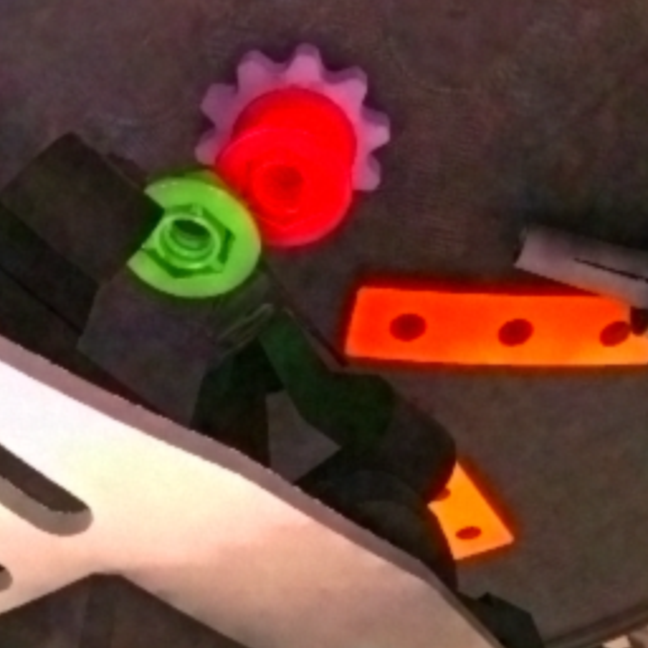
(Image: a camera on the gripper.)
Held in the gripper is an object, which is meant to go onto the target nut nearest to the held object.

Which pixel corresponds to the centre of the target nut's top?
x=280, y=190
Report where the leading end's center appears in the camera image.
x=195, y=213
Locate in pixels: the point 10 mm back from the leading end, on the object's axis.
x=188, y=236
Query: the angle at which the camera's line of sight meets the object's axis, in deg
35°
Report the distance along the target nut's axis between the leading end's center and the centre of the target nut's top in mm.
2.5 mm
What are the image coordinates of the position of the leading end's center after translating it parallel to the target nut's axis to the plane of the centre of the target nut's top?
x=198, y=208
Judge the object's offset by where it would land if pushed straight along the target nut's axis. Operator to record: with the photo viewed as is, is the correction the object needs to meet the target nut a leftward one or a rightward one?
Rightward
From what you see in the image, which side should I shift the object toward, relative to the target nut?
The right
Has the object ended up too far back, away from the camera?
Yes
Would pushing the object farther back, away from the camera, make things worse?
Yes
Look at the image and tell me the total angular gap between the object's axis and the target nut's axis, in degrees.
2°
